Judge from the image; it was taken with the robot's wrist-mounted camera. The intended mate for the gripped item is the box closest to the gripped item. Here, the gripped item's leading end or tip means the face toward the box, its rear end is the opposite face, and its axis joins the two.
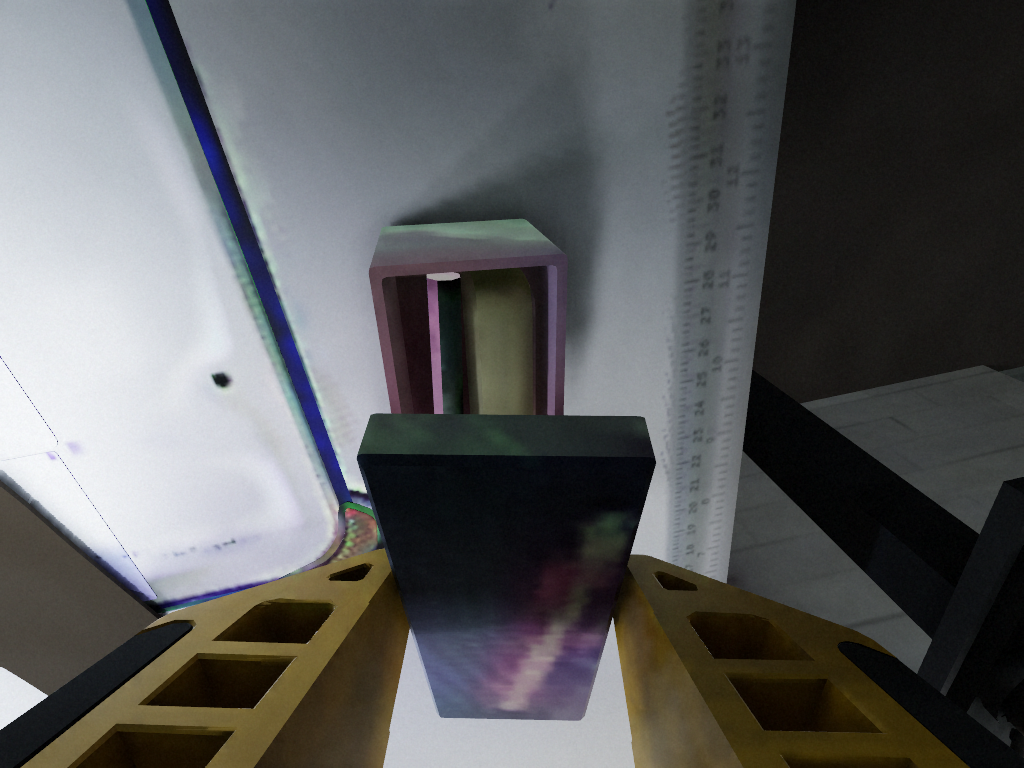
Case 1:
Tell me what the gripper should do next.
Swing the gripped item's rear end 12 degrees right and 12 degrees towards the camera, pivoting on its leading end. Shift the gripped item 14.5 mm towards the camera. Then slide it straight on.
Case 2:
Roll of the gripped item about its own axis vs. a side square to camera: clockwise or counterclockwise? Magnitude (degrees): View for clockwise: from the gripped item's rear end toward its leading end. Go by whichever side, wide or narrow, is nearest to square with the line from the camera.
1 degree counterclockwise
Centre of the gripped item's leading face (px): (509, 593)
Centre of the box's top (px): (486, 486)
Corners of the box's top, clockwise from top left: (371, 271), (567, 257), (557, 620), (430, 642)
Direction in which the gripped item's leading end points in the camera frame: [0.02, -0.65, 0.76]
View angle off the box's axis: 40 degrees
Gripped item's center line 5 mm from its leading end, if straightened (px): (514, 616)
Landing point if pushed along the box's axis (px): (497, 535)
